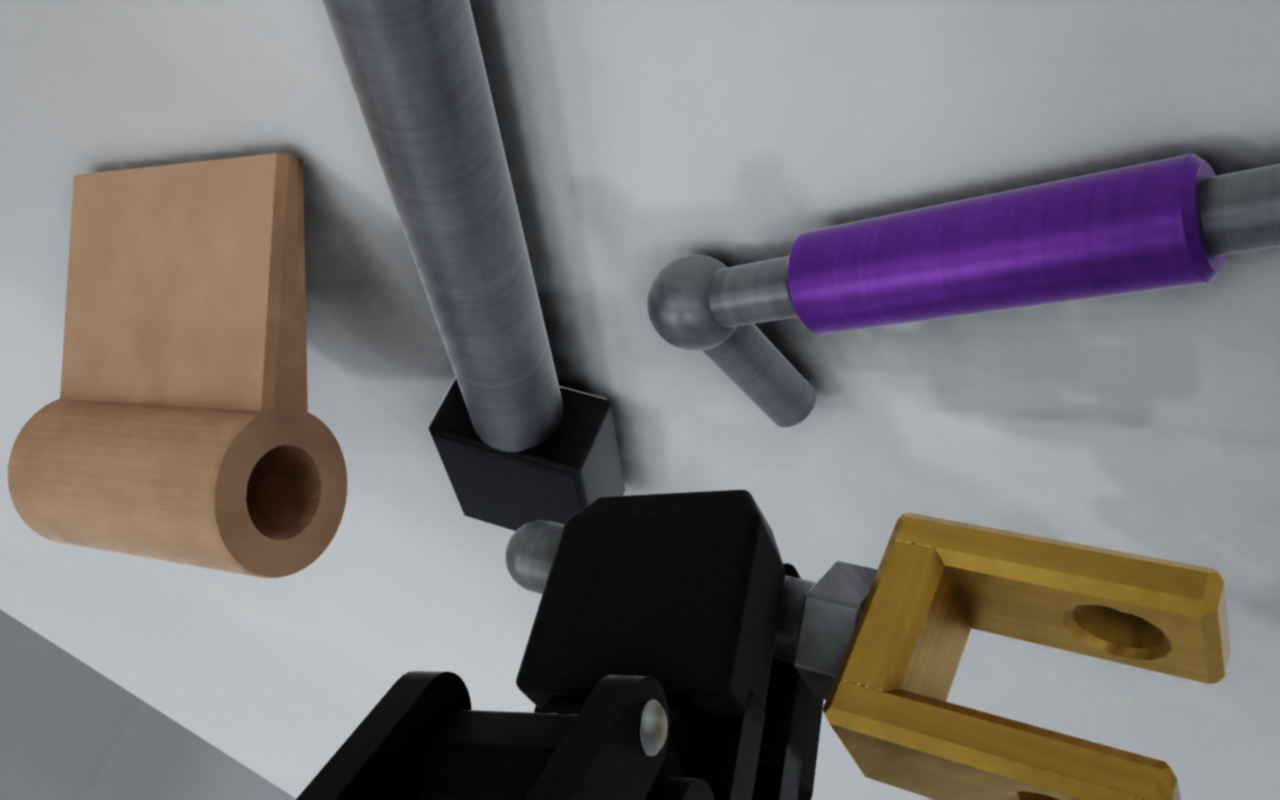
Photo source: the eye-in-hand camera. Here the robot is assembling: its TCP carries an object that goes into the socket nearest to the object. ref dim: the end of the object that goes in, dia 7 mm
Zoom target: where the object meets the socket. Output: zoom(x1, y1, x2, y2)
zoom(180, 280, 590, 690)
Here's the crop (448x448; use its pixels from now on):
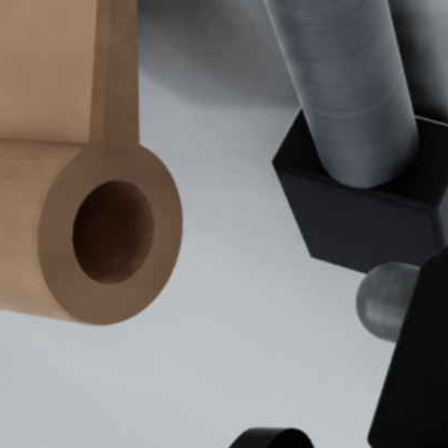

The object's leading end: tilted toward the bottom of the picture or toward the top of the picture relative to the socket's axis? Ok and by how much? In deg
5.1 deg up

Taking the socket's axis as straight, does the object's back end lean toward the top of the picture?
No

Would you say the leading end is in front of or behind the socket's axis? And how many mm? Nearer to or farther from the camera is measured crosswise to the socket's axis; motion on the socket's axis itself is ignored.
0 mm

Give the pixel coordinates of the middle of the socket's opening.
(114, 232)

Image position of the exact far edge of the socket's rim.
(153, 237)

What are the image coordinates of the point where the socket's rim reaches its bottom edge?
(106, 284)

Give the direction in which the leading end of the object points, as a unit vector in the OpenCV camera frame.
[-0.82, -0.12, 0.57]

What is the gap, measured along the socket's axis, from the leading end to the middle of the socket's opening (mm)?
34

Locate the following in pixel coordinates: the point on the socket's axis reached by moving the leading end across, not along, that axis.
(371, 261)
